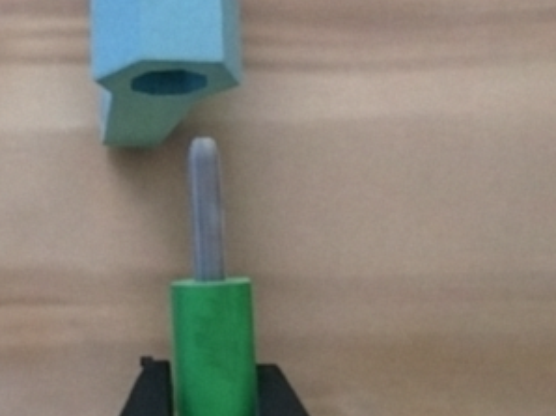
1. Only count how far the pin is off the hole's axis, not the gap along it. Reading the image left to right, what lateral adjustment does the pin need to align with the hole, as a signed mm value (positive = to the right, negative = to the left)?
-5.5 mm
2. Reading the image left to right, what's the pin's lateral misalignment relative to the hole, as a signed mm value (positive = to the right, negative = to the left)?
+5.5 mm
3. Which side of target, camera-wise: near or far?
Near.
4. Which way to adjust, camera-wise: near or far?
Far.
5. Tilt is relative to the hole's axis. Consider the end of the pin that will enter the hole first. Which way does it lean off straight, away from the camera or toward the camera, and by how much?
Toward the camera, 7°
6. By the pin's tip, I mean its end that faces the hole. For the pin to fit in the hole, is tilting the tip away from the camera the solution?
Yes
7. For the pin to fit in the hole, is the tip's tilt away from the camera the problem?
No
